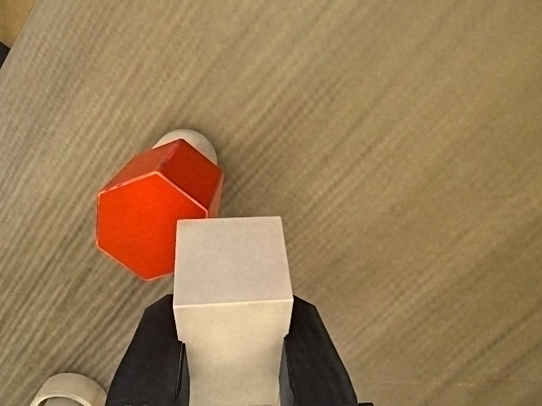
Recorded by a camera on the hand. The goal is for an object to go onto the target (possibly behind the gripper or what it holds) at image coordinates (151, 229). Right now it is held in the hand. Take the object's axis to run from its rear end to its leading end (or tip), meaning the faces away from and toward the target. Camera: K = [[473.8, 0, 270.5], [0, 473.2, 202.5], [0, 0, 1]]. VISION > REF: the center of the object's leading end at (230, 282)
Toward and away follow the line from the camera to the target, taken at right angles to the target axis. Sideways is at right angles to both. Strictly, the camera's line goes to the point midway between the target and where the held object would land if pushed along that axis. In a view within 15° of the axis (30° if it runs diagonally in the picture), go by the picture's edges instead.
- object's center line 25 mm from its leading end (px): (233, 351)
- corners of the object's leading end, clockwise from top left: (176, 218), (281, 214), (269, 329), (191, 333)
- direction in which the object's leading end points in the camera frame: [-0.10, -0.70, 0.70]
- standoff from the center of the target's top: 14.8 mm
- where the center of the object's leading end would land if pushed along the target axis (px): (235, 259)
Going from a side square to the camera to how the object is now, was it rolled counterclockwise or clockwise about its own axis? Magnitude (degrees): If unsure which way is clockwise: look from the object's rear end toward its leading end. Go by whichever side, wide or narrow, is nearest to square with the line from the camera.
clockwise, 1.3 degrees
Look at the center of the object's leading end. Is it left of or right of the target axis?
right
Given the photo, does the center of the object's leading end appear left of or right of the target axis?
right
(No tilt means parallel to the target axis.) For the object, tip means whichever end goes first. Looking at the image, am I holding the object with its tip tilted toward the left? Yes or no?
Yes
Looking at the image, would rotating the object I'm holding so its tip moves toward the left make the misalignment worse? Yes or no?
Yes
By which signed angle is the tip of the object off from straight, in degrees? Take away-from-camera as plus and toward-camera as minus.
-16.9°
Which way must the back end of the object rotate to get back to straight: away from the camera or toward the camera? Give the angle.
Toward the camera, 16.9°
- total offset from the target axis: 31.7 mm
